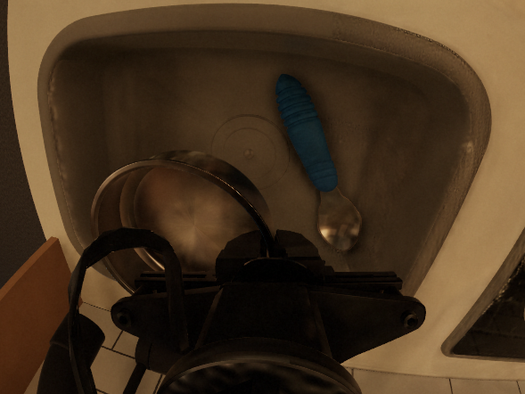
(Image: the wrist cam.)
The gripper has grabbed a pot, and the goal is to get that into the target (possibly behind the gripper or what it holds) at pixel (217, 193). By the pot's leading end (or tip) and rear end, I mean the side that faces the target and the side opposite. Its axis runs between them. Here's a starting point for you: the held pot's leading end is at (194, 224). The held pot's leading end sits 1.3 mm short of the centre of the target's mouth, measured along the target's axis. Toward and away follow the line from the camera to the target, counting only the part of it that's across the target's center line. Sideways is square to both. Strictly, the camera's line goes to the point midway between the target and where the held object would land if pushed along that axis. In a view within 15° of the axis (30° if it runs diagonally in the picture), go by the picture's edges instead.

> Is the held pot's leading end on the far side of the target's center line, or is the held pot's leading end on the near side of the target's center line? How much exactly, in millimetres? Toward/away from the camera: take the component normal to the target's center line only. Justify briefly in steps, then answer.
Leading end at (194, 224), target at (217, 193)
Gap along the axis ≈ 1.3 mm
Pushed straight in, it lands at (195, 223)
Its miss has a component of 37.0 px to the far side
Scale that way ≈ 1.55 px/mm
Offset = 37.0 / 1.55 = 23.9 mm
Answer: Far side, 23.9 mm

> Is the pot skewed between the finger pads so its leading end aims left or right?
Right
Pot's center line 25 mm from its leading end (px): (177, 252)
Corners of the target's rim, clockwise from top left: (41, 46), (489, 87), (378, 333), (84, 267)
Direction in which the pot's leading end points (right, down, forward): [0.14, -0.62, 0.77]
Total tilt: 1 deg
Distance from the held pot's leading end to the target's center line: 23.9 mm
